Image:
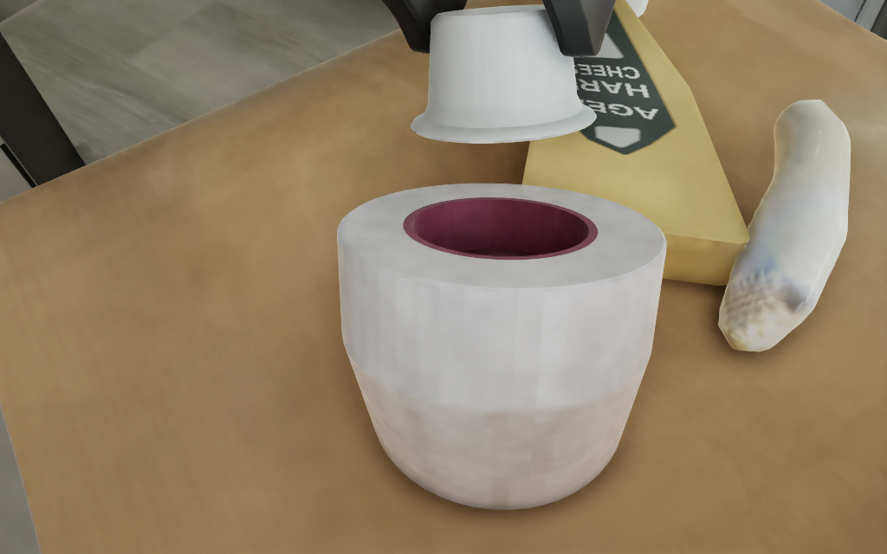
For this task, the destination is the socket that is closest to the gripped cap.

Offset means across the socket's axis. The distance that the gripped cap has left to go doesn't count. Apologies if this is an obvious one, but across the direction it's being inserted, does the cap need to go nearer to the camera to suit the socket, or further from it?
further
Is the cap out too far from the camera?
No
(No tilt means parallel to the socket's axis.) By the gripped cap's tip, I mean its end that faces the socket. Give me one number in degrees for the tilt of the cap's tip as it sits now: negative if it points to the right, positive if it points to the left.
-5°
